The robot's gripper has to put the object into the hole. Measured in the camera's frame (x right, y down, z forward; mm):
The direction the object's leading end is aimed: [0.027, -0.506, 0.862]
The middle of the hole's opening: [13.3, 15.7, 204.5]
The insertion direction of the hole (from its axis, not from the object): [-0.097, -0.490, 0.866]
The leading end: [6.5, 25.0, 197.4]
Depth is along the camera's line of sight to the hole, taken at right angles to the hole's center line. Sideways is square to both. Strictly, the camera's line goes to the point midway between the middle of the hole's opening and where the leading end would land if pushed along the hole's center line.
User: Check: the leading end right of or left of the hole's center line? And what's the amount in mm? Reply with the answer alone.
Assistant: left, 8.6 mm
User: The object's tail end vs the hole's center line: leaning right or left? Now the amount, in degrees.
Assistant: left, 7°
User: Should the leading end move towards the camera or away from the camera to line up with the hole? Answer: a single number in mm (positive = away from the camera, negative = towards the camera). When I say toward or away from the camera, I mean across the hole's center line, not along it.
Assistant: -2.8
